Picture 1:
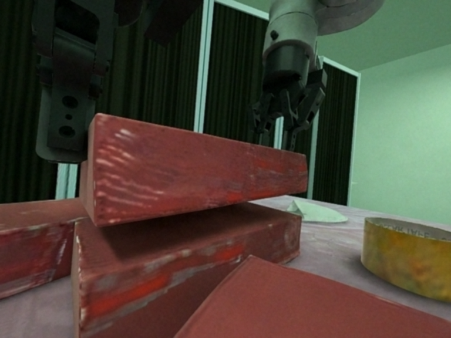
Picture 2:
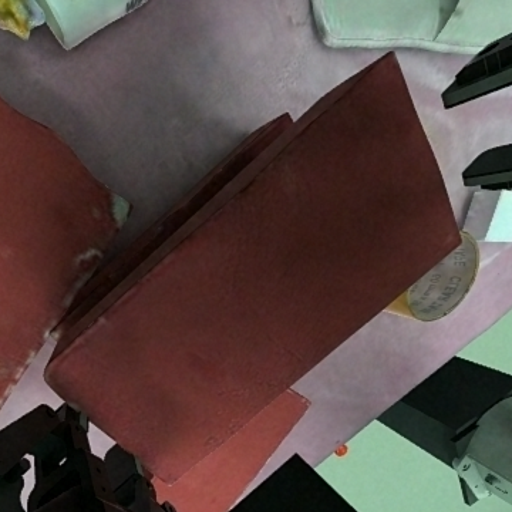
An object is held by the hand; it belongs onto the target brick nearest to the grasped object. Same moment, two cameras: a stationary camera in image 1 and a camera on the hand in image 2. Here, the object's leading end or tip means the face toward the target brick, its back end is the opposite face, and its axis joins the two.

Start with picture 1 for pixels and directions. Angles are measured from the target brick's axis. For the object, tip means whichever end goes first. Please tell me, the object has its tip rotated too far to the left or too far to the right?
Too far to the right.

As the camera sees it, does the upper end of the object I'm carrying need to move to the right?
Yes

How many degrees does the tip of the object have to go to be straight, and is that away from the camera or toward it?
2°, away from the camera

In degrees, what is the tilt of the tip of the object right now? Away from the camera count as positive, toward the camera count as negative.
-2°

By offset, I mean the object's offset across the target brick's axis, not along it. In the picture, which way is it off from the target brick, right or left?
right

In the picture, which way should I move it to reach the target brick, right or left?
left

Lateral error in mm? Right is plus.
6 mm
